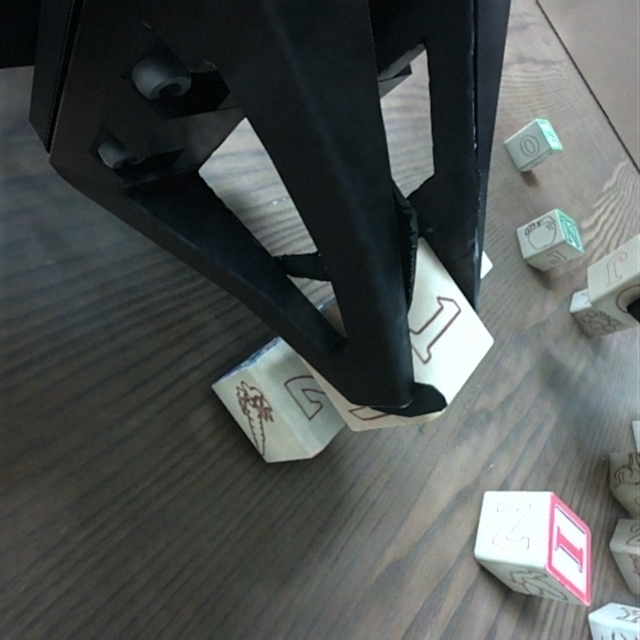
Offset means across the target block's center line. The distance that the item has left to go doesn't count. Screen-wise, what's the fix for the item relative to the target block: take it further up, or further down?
Take it further down on the screen.
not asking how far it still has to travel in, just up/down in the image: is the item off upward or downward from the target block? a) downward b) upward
b
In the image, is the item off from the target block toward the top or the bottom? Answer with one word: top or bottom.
top
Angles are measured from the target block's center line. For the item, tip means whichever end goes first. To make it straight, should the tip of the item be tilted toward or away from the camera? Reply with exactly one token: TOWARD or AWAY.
TOWARD
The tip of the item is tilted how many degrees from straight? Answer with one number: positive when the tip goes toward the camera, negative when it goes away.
-4.4°
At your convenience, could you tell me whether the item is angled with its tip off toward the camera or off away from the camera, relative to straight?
Away
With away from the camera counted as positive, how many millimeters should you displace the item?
-5 mm
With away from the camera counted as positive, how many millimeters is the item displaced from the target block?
5 mm
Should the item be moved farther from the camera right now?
No
